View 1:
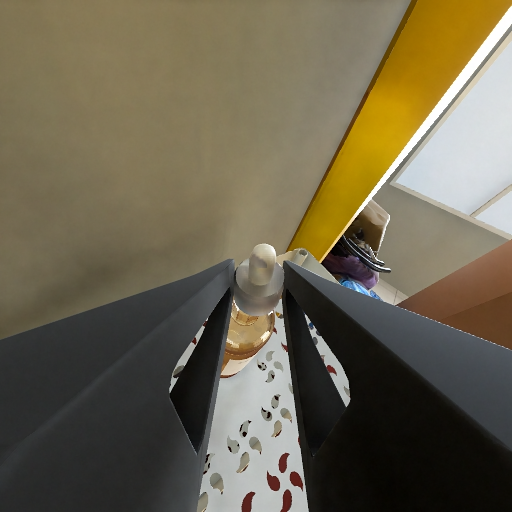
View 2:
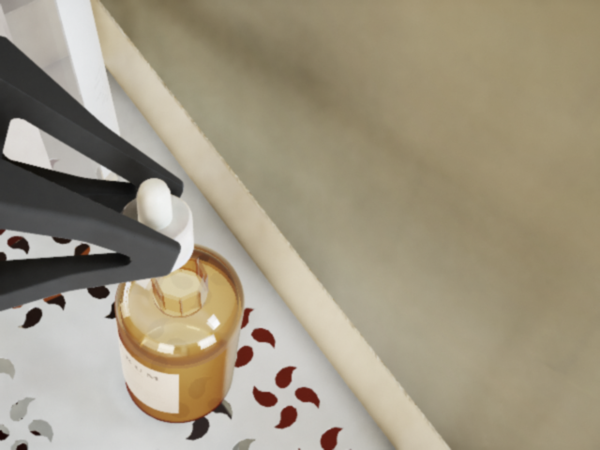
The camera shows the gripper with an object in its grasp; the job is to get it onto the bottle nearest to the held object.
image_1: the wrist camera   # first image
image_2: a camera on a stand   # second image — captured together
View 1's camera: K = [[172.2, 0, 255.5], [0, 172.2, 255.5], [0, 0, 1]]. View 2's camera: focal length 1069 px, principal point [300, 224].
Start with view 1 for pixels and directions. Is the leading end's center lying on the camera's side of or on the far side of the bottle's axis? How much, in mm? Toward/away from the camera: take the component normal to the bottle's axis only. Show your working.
View 1: leading end at [256, 293], bottle at [249, 301]
View 2: leading end at [157, 246], bottle at [179, 276]
Let g be the gap along the axis, d the offset away from view 1's camera, and s the offset to the right in view 1
s ≈ 2.1 mm
In view 1 it looks 5.4 mm out along the axis: 0.48 g + 0.88 d - 0.02 s = 5.4
In view 2 it looks 10.6 mm out along the axis: 0.45 g - 0.36 d - 0.82 s = 10.6
Solving: g = 22.5 mm, d = -6.1 mm
Final answer: camera's side, 6.1 mm
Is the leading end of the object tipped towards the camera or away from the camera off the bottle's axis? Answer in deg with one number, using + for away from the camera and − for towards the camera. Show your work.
Leading end at [256, 293]
30 mm back along its center line: [258, 257]
If it were straight, that would be at [273, 255]
The difference has a component of 5.9 px towards the camera
At about 1.8 px/mm, that's 5.9 / 1.8 = 3.3 mm
Its rear end leans asin(3.3 / 30) = 6° that way, so its leading end points away from the camera
Final answer: 6
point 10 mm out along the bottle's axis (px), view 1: [252, 294]
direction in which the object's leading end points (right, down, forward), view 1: [-0.02, 0.64, 0.77]
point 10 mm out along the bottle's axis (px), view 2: [178, 263]
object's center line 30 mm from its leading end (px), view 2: [148, 186]
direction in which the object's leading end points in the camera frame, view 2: [0.00, 0.65, 0.76]
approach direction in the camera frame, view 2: [-0.06, 0.49, 0.87]
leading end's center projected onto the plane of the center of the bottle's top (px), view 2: [161, 276]
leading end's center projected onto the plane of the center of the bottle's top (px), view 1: [249, 311]
